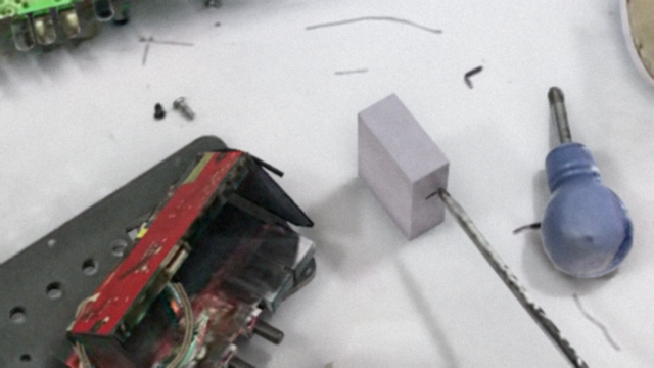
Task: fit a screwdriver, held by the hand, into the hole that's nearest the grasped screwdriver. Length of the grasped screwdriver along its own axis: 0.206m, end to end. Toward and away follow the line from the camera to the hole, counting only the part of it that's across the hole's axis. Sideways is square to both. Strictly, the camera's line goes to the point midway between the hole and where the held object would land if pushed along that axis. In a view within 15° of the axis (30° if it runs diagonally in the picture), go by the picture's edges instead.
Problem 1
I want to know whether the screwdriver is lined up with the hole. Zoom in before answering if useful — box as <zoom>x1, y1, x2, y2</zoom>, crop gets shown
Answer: <zoom>390, 140, 500, 250</zoom>
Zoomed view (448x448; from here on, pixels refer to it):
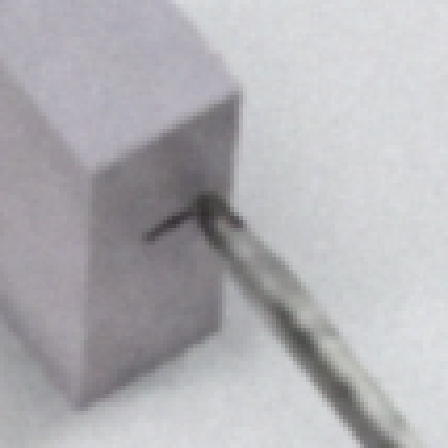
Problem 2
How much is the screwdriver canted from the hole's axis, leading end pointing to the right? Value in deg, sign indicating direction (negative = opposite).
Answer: 0
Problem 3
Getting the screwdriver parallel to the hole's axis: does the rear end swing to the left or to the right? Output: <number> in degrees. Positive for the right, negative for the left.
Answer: 0
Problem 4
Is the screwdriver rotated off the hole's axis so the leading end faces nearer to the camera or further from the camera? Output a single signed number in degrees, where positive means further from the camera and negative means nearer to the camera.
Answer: 9
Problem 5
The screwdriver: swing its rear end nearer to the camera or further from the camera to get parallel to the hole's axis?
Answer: Further
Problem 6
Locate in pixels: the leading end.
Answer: (200,199)
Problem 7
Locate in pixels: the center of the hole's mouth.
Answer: (169,224)
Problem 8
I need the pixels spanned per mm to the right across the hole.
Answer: 10.0
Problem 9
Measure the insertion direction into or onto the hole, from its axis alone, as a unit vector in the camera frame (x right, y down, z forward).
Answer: [-0.55, -0.72, 0.43]
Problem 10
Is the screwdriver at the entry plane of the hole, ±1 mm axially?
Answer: Yes
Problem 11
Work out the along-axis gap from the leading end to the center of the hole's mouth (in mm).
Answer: 0.4
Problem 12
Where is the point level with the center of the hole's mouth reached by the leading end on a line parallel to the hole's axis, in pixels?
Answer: (197,195)
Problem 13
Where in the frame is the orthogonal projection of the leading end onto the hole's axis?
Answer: (172,227)
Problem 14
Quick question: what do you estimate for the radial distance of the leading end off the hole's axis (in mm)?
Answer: 4.1
